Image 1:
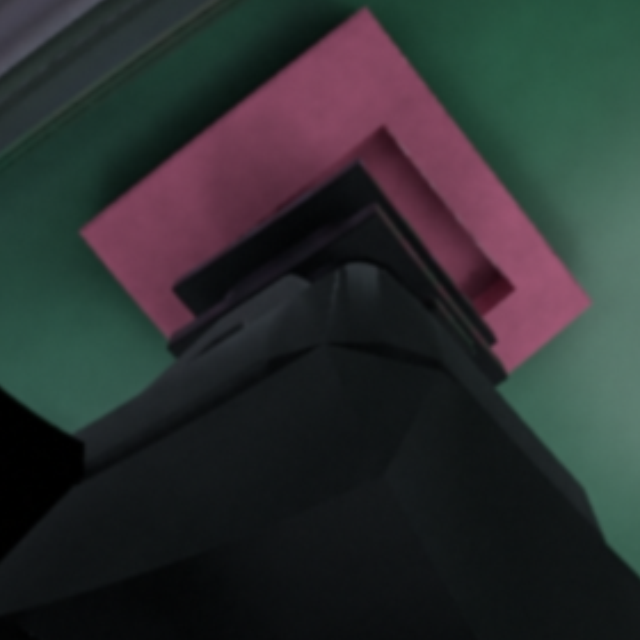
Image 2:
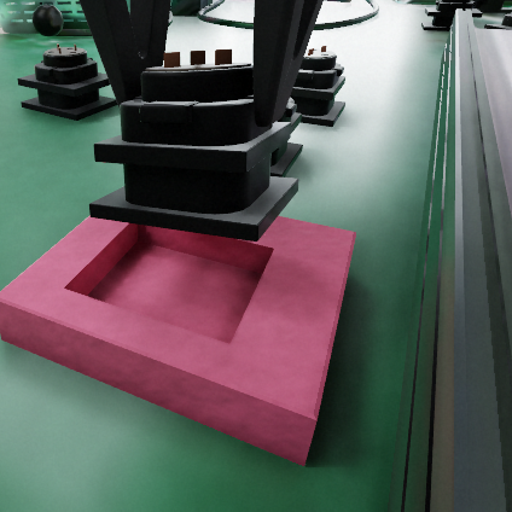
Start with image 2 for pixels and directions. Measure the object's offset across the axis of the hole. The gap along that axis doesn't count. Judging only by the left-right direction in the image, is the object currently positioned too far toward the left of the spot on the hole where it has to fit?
No
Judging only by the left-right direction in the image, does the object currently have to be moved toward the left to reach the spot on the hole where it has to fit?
Yes
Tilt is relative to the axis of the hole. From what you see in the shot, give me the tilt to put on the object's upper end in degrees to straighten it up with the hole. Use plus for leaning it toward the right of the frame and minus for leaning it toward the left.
3°
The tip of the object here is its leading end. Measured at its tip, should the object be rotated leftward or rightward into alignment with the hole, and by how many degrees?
Leftward, 3°
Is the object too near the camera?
No
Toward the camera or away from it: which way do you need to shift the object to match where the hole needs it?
Toward
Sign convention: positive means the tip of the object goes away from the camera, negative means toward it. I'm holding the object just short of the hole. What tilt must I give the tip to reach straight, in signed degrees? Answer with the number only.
11
